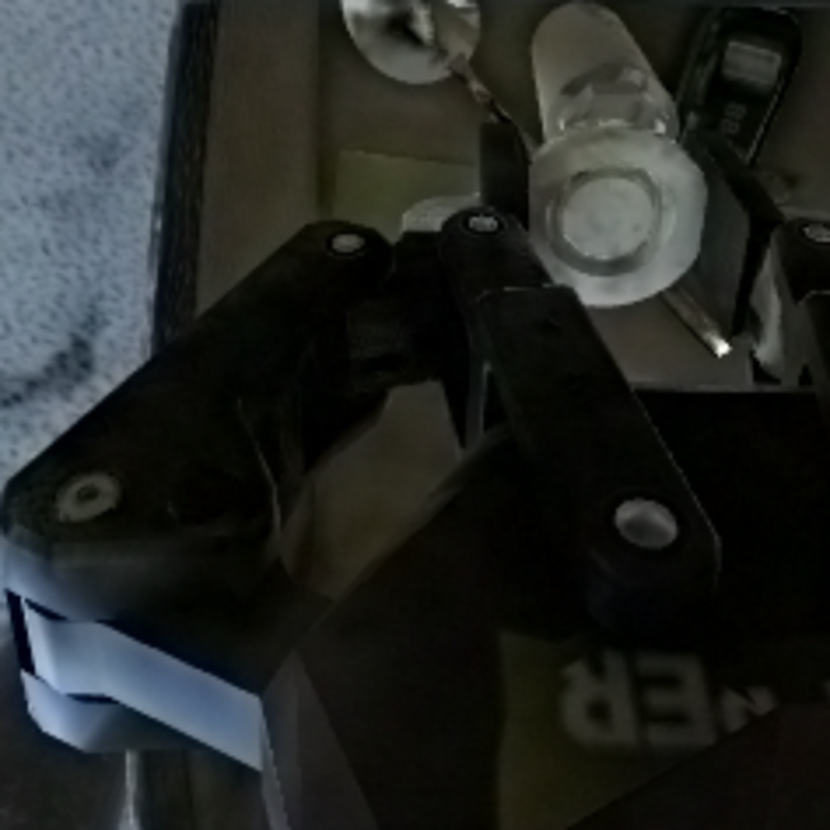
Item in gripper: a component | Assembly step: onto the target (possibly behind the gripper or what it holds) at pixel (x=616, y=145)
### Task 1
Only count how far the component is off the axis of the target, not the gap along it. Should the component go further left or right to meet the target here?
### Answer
right
